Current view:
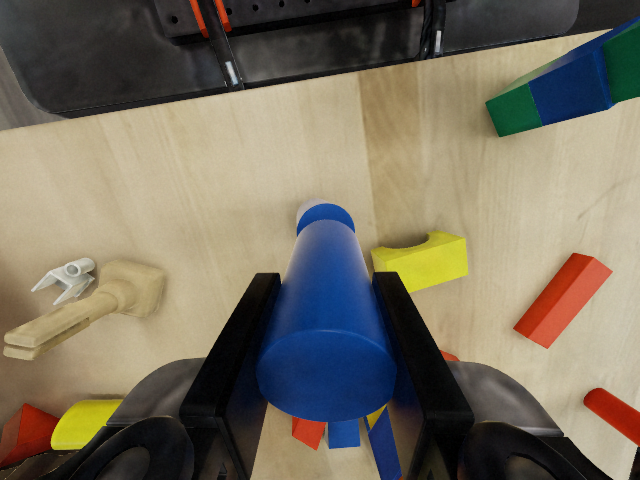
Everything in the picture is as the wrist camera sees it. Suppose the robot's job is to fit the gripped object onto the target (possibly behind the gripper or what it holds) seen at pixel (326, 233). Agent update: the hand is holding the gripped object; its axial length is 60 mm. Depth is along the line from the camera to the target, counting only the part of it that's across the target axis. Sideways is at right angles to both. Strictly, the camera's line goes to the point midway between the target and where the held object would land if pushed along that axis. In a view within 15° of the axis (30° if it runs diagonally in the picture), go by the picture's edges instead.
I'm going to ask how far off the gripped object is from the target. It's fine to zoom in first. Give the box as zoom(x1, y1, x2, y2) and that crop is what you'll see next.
zoom(240, 120, 540, 420)
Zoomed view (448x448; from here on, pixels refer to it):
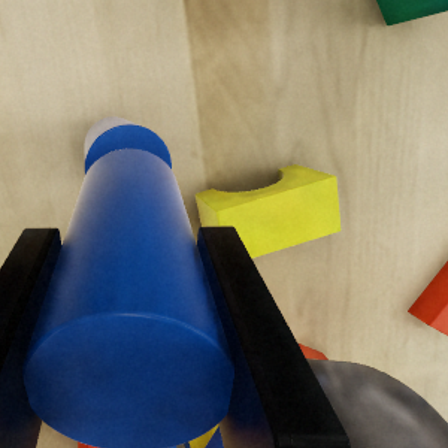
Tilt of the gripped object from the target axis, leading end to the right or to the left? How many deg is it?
Right, 12 deg
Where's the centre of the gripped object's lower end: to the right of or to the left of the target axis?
Left
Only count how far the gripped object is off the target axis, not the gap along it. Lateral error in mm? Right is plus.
-3.6 mm
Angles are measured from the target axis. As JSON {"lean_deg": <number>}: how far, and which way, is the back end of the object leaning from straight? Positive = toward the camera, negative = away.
{"lean_deg": -6}
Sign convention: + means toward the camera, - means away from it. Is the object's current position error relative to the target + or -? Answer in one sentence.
The error is -.
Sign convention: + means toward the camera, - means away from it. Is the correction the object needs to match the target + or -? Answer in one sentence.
The correction is +.
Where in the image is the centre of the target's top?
[128, 169]
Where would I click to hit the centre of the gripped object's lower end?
[129, 193]
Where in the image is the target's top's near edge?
[106, 130]
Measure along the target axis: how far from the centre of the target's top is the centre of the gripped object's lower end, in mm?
Unclear from nearly end-on: roughly 3 to 14 mm. A look from the side would settle it.
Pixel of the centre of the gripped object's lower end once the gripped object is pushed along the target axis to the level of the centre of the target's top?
[126, 185]
